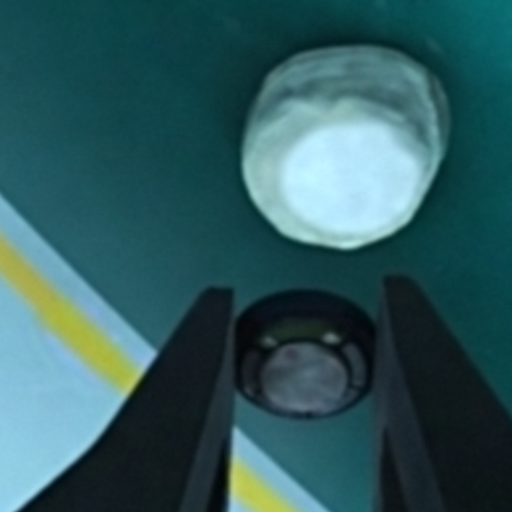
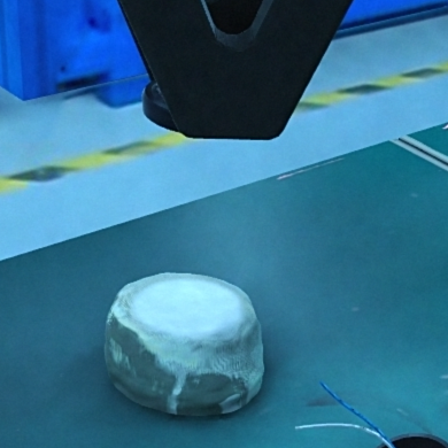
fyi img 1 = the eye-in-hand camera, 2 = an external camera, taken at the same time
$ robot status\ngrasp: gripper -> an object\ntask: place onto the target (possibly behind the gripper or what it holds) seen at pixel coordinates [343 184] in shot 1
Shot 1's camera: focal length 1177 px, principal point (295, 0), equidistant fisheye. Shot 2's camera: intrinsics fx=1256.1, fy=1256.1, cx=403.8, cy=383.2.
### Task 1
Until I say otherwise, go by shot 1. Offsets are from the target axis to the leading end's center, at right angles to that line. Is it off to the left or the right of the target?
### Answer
left
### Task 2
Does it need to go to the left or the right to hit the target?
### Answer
right
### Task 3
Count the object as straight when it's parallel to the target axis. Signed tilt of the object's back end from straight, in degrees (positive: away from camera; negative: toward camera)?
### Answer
-3°
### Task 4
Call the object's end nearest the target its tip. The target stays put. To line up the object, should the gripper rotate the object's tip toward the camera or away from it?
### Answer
Rotate the tip 3° toward the camera.
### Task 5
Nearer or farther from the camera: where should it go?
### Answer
farther
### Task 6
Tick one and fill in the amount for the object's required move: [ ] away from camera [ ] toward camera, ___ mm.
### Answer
Away from camera, 1.8 mm
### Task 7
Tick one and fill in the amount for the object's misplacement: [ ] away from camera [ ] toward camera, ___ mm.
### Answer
Toward camera, 1.8 mm
